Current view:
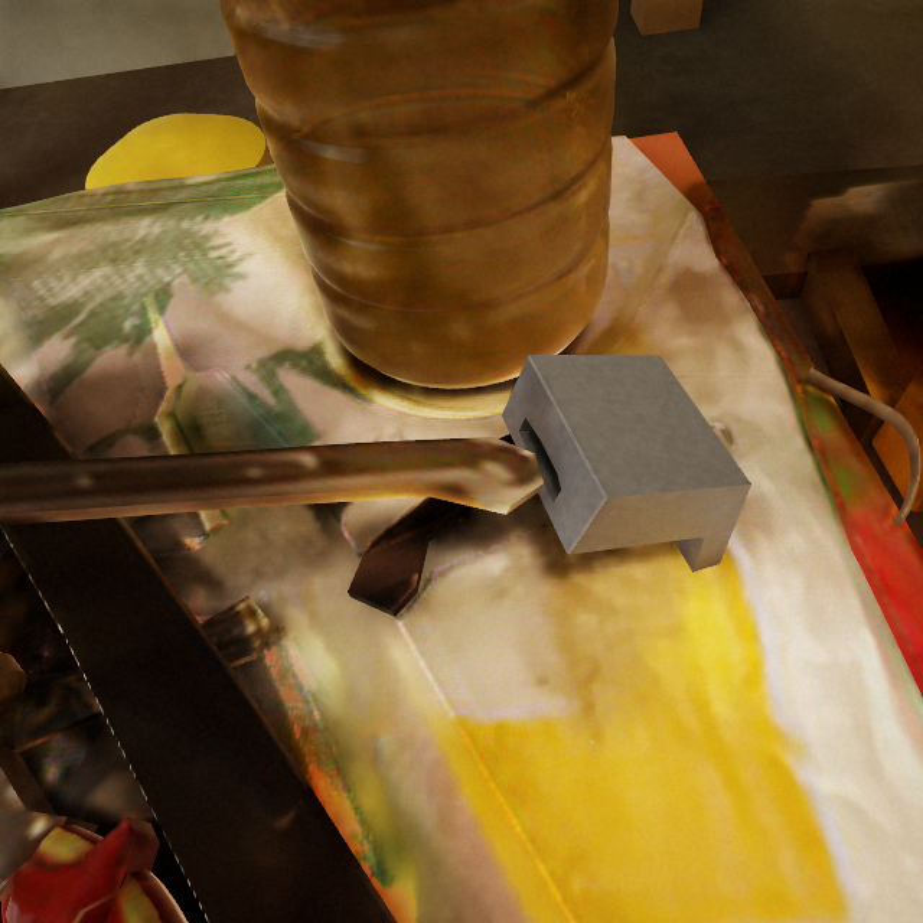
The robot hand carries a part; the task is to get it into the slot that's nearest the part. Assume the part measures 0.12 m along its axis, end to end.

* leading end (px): (539, 470)
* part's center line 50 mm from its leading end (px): (281, 489)
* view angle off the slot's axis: 60°
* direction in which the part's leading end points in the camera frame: [0.91, -0.06, 0.41]
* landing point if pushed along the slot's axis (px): (544, 469)
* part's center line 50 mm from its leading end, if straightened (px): (281, 488)
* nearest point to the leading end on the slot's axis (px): (534, 457)
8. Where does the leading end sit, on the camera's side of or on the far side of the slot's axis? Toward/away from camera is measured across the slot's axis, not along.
camera's side
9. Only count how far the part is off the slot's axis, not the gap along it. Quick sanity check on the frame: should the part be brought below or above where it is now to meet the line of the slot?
Above
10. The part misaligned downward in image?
Yes
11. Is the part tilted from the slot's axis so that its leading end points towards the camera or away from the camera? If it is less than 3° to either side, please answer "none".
none
